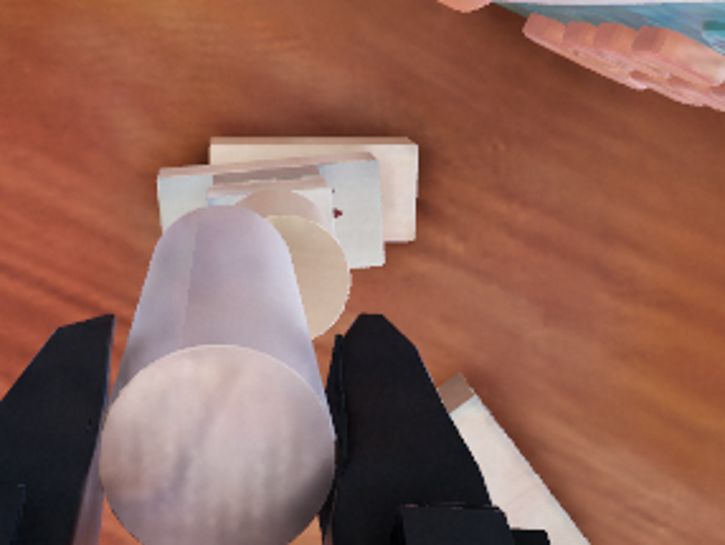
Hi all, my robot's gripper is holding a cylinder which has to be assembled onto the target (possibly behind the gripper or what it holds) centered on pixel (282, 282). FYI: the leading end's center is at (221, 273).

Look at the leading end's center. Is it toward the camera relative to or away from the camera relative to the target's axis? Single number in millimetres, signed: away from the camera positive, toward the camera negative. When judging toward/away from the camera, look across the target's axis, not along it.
-5.1
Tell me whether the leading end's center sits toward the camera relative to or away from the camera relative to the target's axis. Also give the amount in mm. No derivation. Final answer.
Toward, 5.1 mm
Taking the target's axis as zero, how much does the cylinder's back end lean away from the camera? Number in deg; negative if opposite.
-0.8
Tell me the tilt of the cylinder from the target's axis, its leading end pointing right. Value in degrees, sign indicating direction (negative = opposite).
0.9
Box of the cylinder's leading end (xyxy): [150, 203, 292, 340]
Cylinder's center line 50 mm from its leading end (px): (219, 353)
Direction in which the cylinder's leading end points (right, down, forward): [-0.06, -0.19, 0.98]
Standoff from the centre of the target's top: 3.5 mm
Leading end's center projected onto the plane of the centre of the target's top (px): (221, 268)
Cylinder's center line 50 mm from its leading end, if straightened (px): (225, 357)
